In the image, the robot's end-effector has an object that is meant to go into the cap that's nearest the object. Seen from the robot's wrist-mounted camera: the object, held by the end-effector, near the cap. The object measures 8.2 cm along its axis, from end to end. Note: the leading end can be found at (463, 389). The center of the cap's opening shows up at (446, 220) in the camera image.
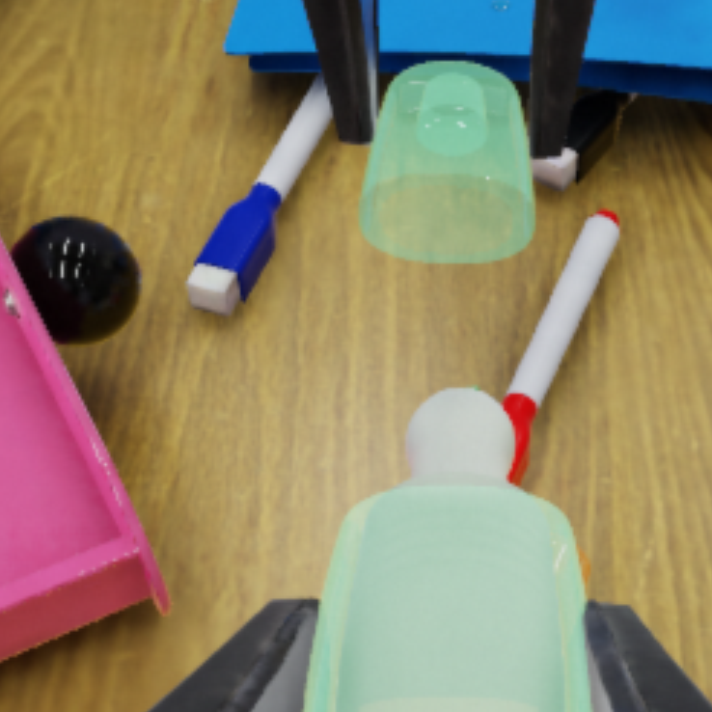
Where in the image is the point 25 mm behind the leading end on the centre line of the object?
(458, 497)
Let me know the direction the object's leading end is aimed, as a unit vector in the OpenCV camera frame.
[-0.04, -0.57, 0.82]
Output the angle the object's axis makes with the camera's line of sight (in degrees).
29
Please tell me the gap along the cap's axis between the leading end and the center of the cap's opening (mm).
33
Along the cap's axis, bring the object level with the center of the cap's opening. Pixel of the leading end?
(468, 239)
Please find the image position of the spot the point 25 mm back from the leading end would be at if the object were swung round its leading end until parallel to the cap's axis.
(457, 528)
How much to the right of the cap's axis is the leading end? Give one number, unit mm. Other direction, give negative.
+3
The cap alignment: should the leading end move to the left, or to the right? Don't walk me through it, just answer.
Left
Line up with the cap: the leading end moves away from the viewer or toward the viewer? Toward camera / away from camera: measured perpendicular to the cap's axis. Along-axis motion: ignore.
Toward
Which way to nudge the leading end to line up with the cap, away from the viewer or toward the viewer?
Toward
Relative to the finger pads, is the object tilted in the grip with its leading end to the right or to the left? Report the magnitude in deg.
0 deg
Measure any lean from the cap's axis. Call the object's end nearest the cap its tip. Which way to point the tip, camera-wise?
Toward the camera.
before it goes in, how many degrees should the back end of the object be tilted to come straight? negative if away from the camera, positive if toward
-10°
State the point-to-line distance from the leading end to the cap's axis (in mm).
4
